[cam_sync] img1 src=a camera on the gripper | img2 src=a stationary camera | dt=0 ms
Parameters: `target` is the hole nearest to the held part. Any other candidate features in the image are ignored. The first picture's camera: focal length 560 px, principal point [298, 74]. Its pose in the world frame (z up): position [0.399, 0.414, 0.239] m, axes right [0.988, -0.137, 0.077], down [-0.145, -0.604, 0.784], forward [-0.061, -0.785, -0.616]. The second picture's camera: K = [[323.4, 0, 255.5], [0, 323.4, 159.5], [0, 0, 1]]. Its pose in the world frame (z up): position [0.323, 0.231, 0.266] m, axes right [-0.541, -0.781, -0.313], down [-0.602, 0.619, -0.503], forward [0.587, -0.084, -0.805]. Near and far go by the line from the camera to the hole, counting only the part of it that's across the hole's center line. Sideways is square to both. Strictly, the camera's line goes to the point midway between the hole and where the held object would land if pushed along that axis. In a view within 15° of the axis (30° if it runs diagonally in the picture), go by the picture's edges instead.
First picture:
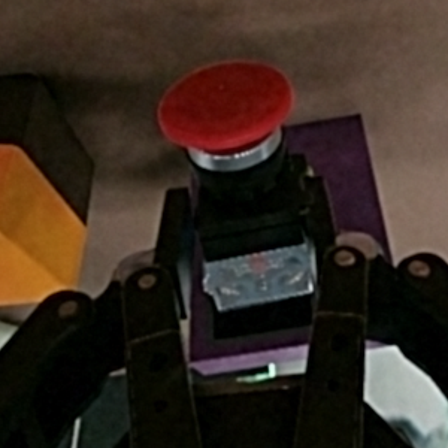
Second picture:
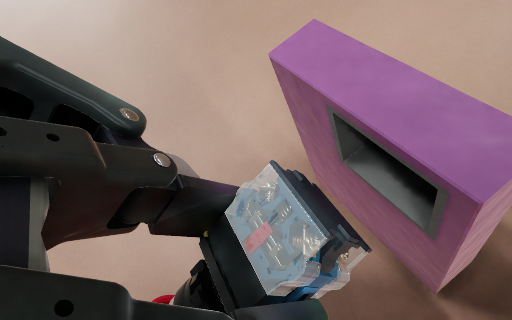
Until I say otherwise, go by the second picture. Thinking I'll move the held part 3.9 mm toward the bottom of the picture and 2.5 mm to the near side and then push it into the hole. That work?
No. Swing the held part's back end 4.8 degrees toward the top of the picture and 20.0 degrees to the near side, pivoting on its leading end. Turn it 4.9 degrees clockwise, as seen from its back end. Then make that move, and guide it straight in.
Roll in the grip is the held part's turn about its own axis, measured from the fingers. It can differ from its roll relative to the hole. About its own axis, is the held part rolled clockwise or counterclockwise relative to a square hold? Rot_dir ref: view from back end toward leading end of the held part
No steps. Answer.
counterclockwise
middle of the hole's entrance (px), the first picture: [260, 291]
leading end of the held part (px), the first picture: [262, 271]
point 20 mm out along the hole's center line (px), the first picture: [250, 274]
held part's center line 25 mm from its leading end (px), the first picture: [252, 222]
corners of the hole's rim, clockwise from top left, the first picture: [212, 261], [304, 246], [313, 324], [213, 340]
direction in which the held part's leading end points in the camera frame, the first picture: [0.11, 0.84, 0.52]
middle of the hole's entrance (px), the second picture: [380, 172]
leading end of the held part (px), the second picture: [324, 201]
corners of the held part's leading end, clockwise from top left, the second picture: [274, 156], [318, 182], [375, 247], [333, 231]
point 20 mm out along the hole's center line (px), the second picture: [331, 212]
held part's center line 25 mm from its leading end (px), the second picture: [272, 253]
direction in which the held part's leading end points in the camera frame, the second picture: [0.65, -0.73, -0.23]
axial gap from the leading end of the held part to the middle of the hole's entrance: 19.0 mm
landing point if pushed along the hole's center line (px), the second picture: [369, 164]
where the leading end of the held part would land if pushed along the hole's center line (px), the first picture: [272, 287]
